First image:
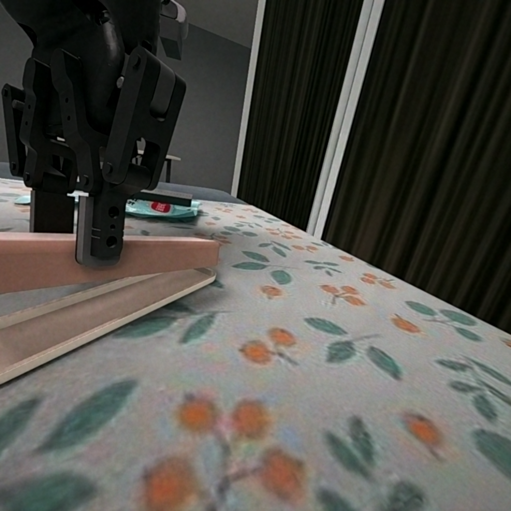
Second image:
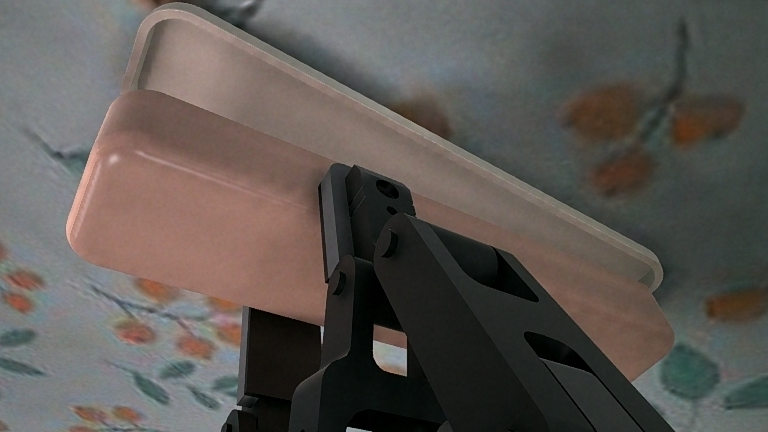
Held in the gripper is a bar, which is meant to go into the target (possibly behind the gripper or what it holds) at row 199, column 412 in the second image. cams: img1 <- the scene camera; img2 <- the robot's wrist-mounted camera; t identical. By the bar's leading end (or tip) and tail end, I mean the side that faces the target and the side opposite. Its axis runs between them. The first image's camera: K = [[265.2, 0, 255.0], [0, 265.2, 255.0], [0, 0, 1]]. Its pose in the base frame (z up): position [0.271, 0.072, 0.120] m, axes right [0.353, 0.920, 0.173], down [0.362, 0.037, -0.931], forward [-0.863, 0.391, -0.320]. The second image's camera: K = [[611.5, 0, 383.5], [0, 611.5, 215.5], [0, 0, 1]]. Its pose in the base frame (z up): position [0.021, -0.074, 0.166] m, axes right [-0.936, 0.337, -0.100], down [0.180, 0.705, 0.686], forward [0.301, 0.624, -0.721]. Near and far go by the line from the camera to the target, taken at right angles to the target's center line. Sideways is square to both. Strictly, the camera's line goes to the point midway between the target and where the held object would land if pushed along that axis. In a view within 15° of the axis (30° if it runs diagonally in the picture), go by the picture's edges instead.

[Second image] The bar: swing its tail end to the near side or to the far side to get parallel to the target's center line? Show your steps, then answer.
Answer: Leading end at (411, 252)
10 mm back along its center line: (416, 275)
If it were straight, that would be at (409, 276)
The difference has a component of 1.2 px to the near side
At about 2.13 px/mm, that's 1.2 / 2.13 = 0.6 mm
Its tail end leans asin(0.6 / 10) = 3° that way, so its leading end points to the far side
Answer: Far side
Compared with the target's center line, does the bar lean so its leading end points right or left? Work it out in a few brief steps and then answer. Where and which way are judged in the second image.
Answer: Leading end at (411, 252)
10 mm back along its center line: (416, 275)
If it were straight, that would be at (409, 276)
The difference has a component of 7.1 px right
At about 3.25 px/mm, that's 7.1 / 3.25 = 2.2 mm
Its tail end leans asin(2.2 / 10) = 13° that way, so its leading end points left
Answer: Left
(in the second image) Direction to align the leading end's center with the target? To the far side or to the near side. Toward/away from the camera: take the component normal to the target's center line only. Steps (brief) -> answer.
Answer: The second image: leading end at (411, 252), target at (412, 199)
The first image: leading end at (122, 270), target at (117, 297)
Let g be the gap along the axis, d the offset away from the second image's camera, and s the offset to the right in the second image
s ≈ 1.4 mm
In the second image it looks 17.0 mm out along the axis: 0.67 g + 0.74 d = 17.0
In the first image it looks 19.9 mm out along the axis: 0.87 g - 0.22 d + 0.44 s = 19.9
Solving: g = 22.8 mm, d = 2.4 mm
Answer: Near side
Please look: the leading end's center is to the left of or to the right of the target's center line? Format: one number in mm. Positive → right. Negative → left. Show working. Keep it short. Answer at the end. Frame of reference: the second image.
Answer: Leading end at (411, 252), target at (412, 199)
Gap along the axis ≈ 22.7 mm
Pushed straight in, it lands at (415, 205)
Its miss has a component of 3.9 px right
Scale that way ≈ 2.89 px/mm
Offset = 3.9 / 2.89 = 1.3 mm
Answer: 1.3
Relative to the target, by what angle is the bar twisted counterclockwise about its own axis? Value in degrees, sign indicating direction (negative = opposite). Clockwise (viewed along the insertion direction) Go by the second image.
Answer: -1
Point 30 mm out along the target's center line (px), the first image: (118, 260)
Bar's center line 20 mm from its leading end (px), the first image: (124, 242)
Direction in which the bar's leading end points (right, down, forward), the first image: [-0.11, 0.99, 0.11]
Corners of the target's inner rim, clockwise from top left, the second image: (157, 3), (668, 274), (584, 331), (123, 114)
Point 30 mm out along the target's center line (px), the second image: (406, 264)
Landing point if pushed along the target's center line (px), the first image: (122, 297)
